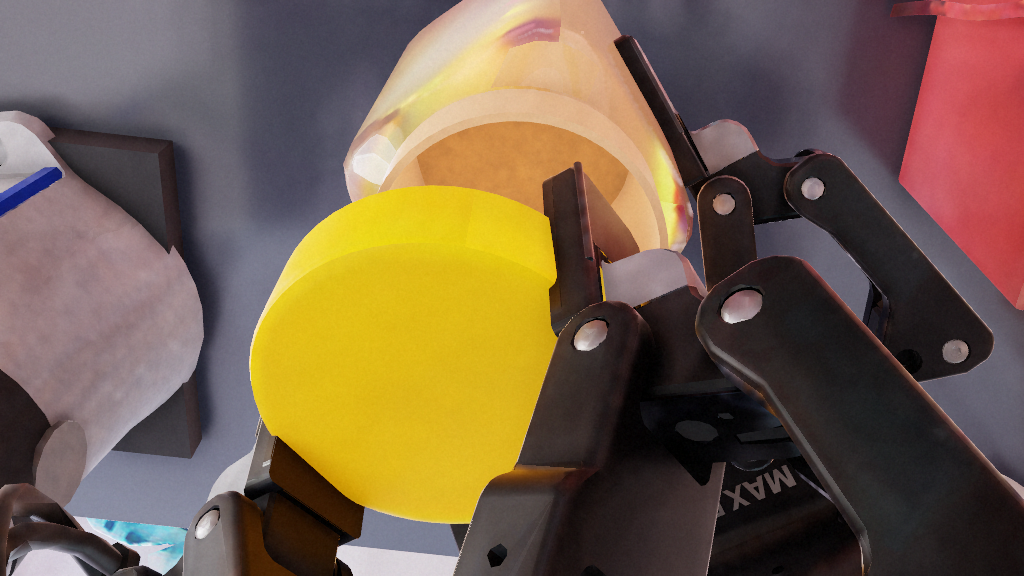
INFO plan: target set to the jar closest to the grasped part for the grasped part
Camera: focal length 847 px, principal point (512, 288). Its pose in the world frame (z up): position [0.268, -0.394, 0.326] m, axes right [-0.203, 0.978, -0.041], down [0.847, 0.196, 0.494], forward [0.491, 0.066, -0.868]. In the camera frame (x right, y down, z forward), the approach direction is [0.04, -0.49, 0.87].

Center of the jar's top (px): (516, 259)
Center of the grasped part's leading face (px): (448, 339)
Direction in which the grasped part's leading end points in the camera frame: [0.05, -0.57, 0.82]
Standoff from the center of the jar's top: 1.30 cm
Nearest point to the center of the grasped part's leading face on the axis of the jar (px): (513, 295)
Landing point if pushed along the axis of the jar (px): (455, 300)
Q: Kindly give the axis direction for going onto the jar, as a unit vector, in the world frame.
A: [0.00, 0.00, -1.00]
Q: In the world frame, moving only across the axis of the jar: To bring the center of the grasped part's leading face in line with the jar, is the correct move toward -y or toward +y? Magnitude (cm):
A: +y, 0.91 cm
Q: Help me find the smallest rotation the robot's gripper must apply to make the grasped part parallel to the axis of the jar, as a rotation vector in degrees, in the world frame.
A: [0, -5, 0]
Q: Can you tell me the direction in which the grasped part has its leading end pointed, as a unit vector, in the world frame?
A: [-0.10, -0.01, -1.00]
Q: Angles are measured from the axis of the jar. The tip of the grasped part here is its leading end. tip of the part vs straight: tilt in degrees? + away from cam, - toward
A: -5°
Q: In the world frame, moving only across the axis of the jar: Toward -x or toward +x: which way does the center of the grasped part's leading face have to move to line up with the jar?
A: -x
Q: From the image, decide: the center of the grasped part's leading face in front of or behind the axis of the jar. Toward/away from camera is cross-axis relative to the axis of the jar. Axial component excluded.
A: Behind
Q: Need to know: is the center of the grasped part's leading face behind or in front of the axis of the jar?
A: Behind
